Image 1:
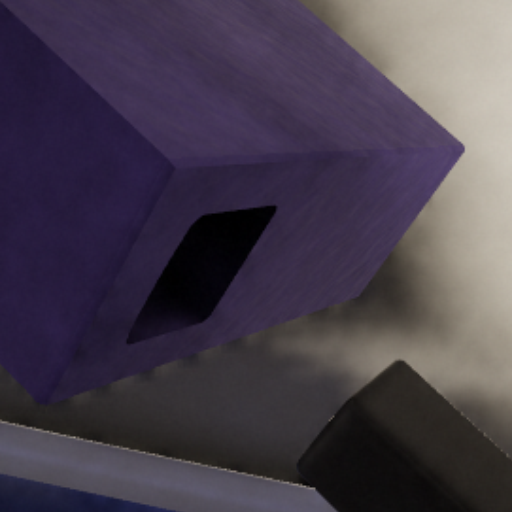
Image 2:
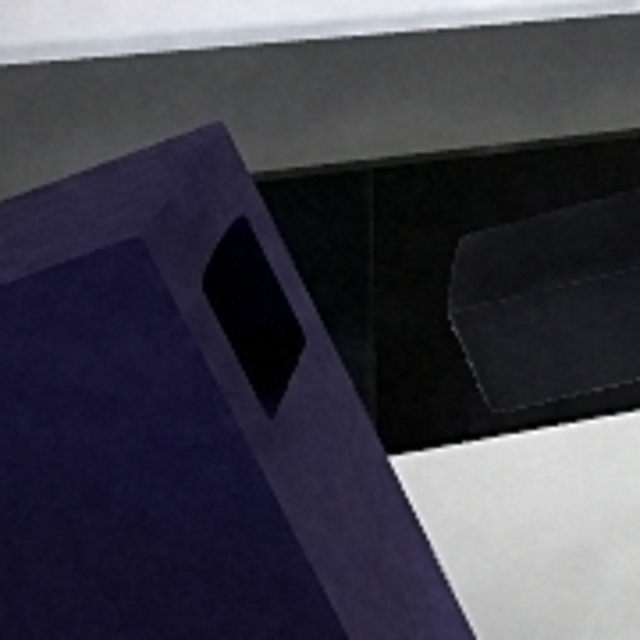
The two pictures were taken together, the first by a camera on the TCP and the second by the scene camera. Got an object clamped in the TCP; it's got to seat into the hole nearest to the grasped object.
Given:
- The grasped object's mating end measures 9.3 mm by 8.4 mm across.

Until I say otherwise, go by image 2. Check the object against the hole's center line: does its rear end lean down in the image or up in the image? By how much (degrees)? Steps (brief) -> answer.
Leading end at [473, 324]
10 mm back along its center line: [628, 282]
If it were straight, that would be at [624, 269]
The difference has a component of 13.2 px down in the image
At about 16.45 px/mm, that's 13.2 / 16.45 = 0.8 mm
Its rear end leans asin(0.8 / 10) = 5° that way, so its leading end points up in the image
Final answer: Down, 5 degrees
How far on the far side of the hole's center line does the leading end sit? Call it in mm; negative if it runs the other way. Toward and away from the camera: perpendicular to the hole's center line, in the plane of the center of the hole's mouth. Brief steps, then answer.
Image 2: leading end at [473, 324], hole at [255, 311]
Image 1: leading end at [345, 411], hole at [201, 274]
Let g be the gap along the axis, d the offset away from image 2's camera, and s the offset downward in image 2
s ≈ 5.3 mm
In image 2 it looks 11.8 mm out along the axis: 0.93 g + 0.36 d - 0.01 s = 11.8
In image 1 it looks 0.0 mm across the axis (down is positive): -0.99 d - 0.15 s = 0.0
Solving: g = 13.1 mm, d = -0.8 mm
Final answer: -0.8
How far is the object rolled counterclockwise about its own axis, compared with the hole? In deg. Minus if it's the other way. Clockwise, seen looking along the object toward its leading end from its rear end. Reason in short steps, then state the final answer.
Across its leading end, its midline runs from [449, 269] to [495, 377]
Matched to the hole, that would run from [450, 264] to [494, 382]
So it's rolled about 9° counterclockwise
Final answer: +9
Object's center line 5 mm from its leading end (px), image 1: [395, 458]
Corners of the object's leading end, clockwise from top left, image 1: [346, 398], [401, 352], [344, 422], [288, 470]
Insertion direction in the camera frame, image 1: [-0.71, -0.69, 0.15]
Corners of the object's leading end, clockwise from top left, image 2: [455, 231], [500, 336], [490, 420], [442, 310]
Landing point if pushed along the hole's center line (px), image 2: [278, 394]
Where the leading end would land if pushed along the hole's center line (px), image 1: [221, 292]
